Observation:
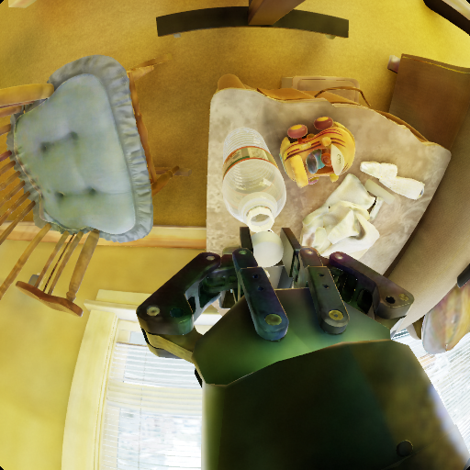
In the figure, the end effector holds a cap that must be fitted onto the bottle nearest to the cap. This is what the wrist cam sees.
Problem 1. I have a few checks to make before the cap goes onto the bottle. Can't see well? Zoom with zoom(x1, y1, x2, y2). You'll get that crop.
zoom(210, 180, 310, 280)
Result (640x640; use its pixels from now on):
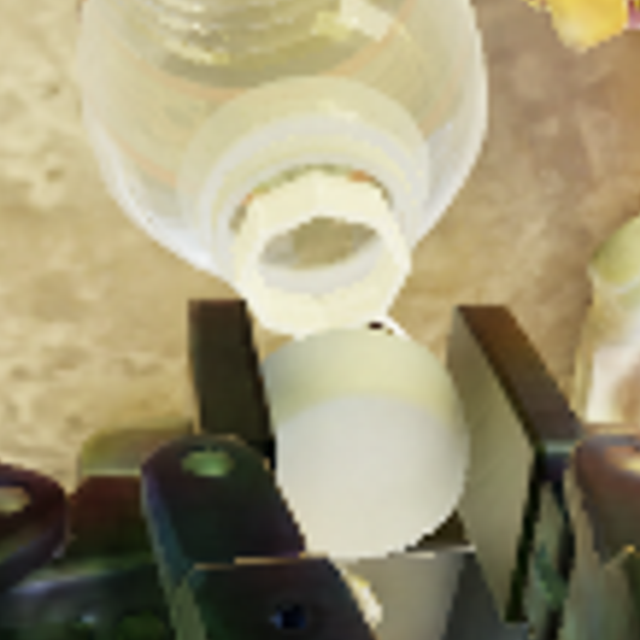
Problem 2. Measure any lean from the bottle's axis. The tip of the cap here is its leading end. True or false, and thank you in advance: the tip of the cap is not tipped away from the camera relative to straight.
False
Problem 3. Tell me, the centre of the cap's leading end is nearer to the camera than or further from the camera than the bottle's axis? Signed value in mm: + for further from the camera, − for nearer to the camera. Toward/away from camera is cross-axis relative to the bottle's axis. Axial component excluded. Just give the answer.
3.7
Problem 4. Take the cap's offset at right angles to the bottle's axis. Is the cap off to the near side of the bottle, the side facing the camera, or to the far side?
far
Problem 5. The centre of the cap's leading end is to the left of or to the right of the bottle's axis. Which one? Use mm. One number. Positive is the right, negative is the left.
-1.1
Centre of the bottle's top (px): [324, 275]
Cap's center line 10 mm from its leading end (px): [354, 475]
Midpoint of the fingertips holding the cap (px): [341, 375]
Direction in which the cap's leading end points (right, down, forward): [-0.02, -0.57, 0.82]
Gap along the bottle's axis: 23.1 mm
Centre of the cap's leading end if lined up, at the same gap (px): [349, 399]
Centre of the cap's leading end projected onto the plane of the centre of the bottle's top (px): [320, 298]
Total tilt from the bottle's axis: 7°
